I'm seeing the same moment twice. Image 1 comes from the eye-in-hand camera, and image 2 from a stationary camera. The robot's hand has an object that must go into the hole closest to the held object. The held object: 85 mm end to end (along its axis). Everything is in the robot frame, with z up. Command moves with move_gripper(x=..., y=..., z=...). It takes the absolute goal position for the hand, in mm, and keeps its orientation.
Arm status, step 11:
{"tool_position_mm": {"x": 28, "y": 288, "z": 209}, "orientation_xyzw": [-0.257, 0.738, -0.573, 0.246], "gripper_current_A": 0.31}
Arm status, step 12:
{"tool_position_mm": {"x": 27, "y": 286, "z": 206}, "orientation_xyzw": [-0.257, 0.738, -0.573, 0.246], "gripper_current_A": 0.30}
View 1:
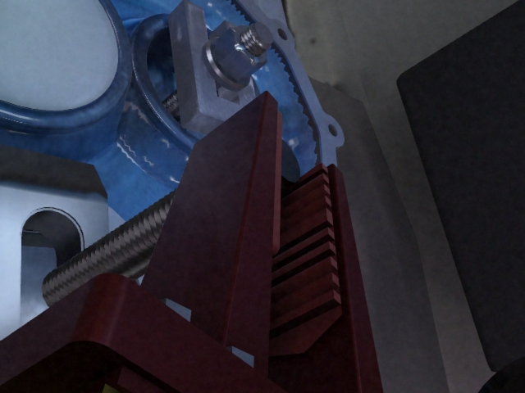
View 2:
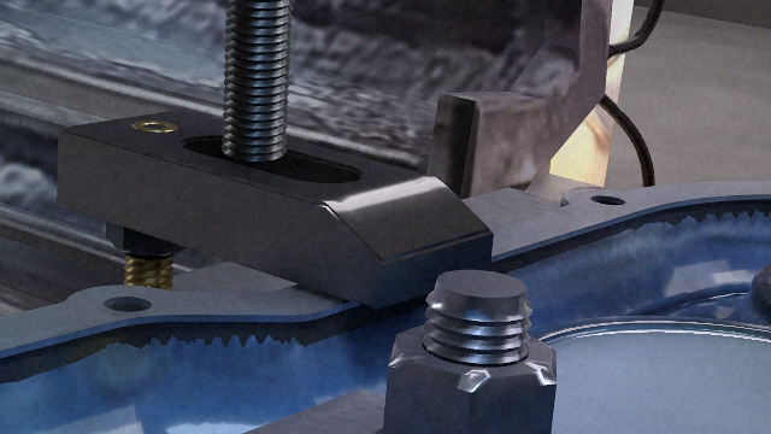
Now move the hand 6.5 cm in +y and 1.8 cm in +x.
move_gripper(x=45, y=351, z=206)

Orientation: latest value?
[-0.257, 0.738, -0.573, 0.246]
